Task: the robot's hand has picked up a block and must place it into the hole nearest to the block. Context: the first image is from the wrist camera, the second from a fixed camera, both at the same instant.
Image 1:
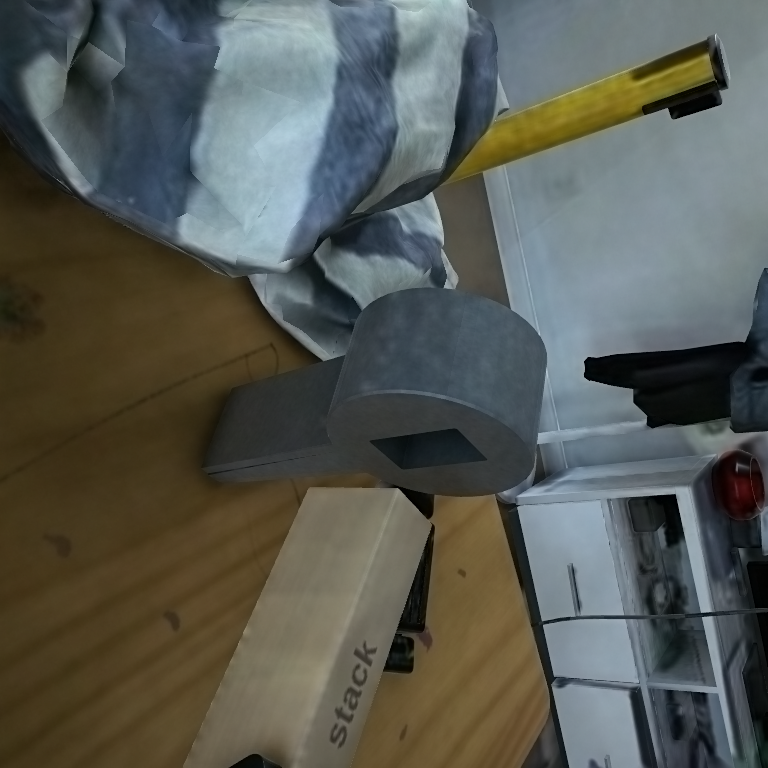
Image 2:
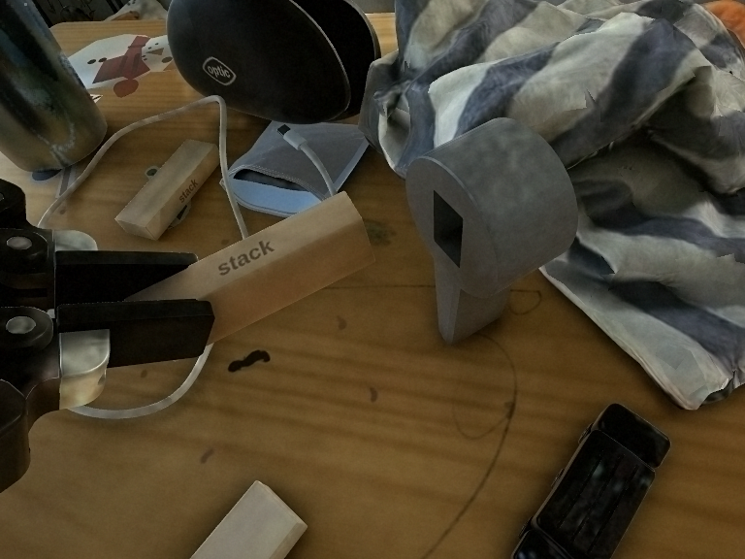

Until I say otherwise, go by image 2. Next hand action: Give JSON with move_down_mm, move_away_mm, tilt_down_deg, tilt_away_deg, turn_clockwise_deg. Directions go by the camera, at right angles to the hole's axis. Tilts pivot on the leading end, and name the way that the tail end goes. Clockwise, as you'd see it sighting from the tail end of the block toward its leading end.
{"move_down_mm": 14.3, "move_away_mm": -9.3, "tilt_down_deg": 2, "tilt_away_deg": -7, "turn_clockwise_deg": -2}
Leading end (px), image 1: [369, 504]
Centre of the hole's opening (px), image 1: [427, 450]
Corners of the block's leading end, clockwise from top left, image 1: [308, 485], [399, 486], [433, 524], [344, 519]
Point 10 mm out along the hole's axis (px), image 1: [419, 487]
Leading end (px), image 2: [361, 227]
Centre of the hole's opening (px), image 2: [447, 230]
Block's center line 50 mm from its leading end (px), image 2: [223, 295]
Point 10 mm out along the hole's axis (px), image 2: [421, 244]
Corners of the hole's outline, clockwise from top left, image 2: [433, 189], [463, 218], [459, 268], [433, 240]
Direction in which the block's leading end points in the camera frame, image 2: [0.89, -0.45, 0.08]
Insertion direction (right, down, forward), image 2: [0.86, -0.47, 0.20]
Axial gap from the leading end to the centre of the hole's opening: 22.5 mm
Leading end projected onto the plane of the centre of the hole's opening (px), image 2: [417, 197]
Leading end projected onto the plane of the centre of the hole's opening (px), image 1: [392, 413]
